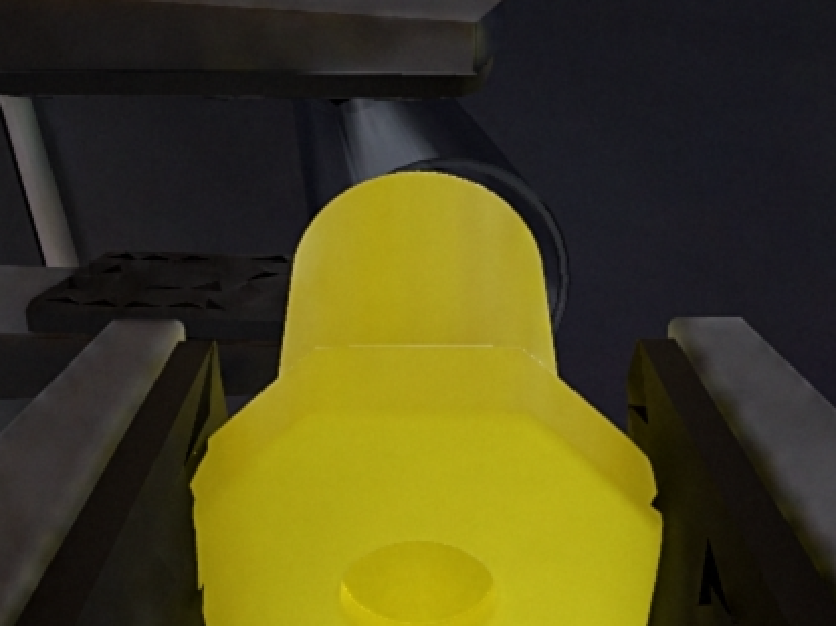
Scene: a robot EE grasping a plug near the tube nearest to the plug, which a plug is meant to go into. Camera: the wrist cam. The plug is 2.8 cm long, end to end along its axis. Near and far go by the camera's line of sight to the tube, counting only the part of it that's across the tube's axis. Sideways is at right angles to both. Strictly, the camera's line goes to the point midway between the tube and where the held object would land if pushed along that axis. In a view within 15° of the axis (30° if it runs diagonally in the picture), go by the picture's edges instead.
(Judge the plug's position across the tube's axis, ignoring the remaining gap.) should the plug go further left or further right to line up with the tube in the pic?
further right
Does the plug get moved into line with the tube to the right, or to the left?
right
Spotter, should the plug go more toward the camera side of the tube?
No
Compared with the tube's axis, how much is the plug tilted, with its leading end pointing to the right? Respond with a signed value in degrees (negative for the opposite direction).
+12
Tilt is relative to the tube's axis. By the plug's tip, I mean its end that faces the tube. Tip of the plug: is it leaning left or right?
Right.
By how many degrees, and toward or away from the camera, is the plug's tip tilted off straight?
14 degrees, toward the camera.
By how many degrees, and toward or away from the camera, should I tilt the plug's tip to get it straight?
14 degrees, away from the camera.
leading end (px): [417, 282]
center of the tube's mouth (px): [445, 288]
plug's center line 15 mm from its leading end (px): [417, 429]
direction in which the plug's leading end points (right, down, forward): [0.01, -0.70, 0.71]
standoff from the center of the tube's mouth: 12.9 mm
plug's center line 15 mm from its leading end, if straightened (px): [446, 357]
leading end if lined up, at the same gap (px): [469, 342]
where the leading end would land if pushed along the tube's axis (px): [399, 234]
